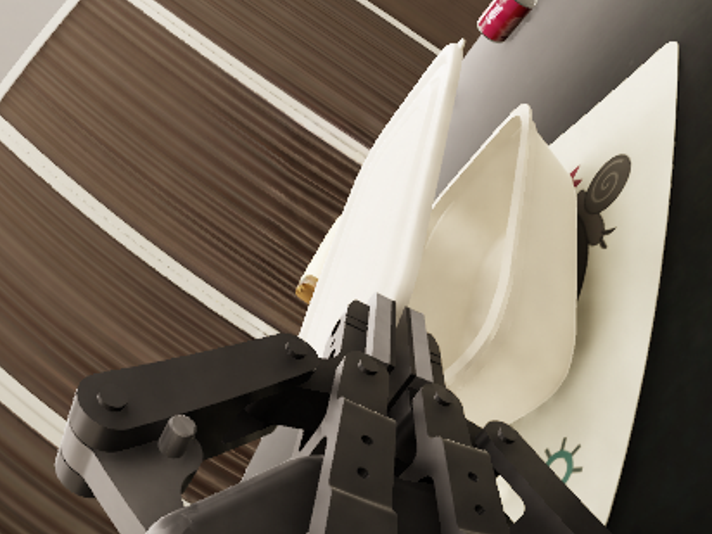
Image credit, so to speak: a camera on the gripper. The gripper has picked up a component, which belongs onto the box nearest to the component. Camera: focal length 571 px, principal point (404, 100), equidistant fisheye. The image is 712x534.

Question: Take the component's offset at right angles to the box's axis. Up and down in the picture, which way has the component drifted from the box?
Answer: Down
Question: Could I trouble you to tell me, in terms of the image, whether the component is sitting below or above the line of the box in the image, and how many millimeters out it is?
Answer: Below, 2.1 mm
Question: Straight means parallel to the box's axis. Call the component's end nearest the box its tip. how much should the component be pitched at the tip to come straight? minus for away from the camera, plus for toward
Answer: +5°
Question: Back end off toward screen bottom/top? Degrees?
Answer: Toward screen bottom, 6°
